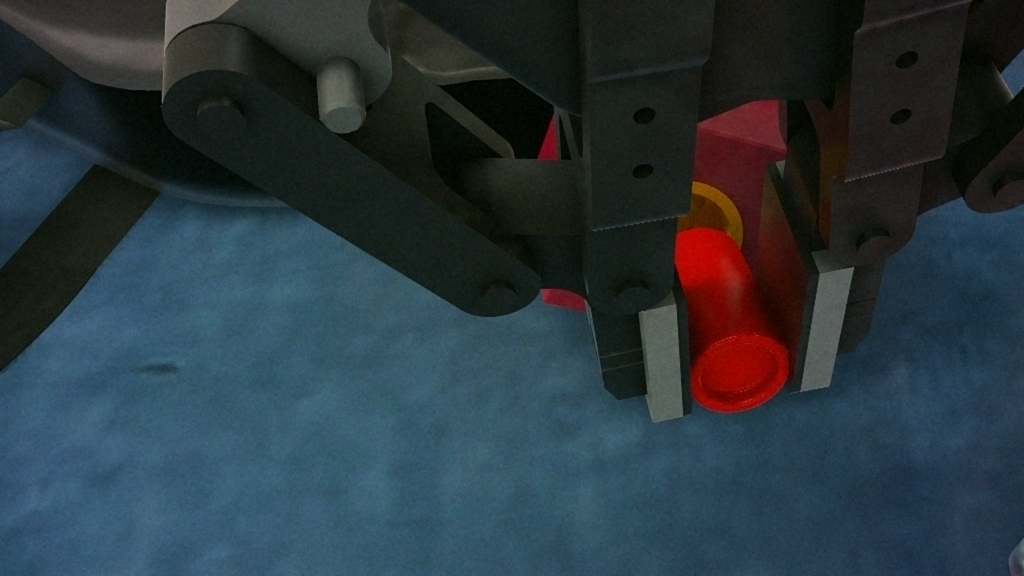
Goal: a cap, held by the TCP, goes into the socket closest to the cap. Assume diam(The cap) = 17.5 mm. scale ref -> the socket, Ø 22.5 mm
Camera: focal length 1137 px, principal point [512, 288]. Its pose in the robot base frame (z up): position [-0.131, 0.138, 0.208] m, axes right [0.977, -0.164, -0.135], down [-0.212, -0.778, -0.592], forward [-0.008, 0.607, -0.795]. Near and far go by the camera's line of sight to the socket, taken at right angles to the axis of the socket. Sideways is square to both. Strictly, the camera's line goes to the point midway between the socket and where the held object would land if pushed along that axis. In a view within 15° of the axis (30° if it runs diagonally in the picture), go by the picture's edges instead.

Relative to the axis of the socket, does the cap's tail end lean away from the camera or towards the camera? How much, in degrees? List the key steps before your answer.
If it were straight, the cap would be seen about 35° from end-on
It's seen about 39° from end-on
Its tail end leans 39 - 35 = 4° away from the camera, so its leading end points towards the camera
Answer: Away, 4°
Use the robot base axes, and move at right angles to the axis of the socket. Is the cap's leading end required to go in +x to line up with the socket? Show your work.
Move right ≈ -1.9 mm, along [0.97, 0.08, 0.24]
Move away from the camera ≈ -0.2 mm, along [0.25, -0.32, -0.91]
x: -1.9 × 0.97 + -0.2 × 0.25 = -1.9 mm
Answer: No
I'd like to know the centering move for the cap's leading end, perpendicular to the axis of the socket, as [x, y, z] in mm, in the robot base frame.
[-1.9, -0.1, -0.3]
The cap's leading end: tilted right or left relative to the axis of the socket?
Right
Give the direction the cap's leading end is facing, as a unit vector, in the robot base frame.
[0.01, 0.97, -0.25]
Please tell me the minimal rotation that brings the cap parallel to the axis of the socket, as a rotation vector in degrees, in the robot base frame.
[-4, 0, 1]
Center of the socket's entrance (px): [673, 243]
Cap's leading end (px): [694, 265]
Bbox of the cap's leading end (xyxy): [649, 226, 740, 301]
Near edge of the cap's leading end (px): [679, 231]
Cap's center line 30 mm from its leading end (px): [738, 371]
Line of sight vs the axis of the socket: 34°
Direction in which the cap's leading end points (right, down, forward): [-0.11, -0.61, 0.79]
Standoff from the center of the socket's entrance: 9.0 mm
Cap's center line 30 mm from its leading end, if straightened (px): [739, 360]
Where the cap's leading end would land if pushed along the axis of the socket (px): [683, 240]
